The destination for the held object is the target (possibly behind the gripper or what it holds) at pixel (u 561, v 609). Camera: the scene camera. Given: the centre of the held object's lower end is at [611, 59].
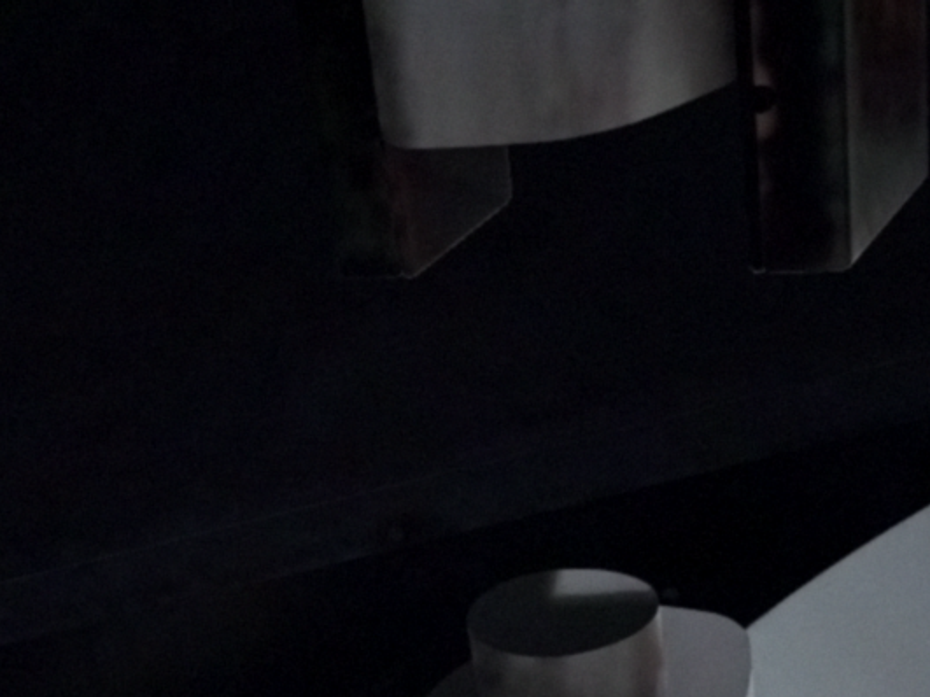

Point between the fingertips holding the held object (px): [621, 240]
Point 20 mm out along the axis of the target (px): [540, 419]
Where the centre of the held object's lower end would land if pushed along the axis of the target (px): [656, 612]
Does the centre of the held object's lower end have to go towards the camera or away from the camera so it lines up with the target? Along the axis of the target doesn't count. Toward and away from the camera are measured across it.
Away
